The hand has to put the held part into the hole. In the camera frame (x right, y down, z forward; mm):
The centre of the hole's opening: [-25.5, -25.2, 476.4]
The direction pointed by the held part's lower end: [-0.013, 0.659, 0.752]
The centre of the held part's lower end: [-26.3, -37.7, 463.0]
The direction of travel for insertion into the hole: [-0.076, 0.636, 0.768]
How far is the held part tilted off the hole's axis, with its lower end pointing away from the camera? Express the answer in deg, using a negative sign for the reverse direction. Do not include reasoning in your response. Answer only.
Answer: -1.7
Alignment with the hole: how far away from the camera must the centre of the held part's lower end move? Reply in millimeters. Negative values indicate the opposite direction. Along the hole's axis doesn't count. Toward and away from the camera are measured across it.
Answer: -1.1
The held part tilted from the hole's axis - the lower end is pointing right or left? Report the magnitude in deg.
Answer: 3.6° right
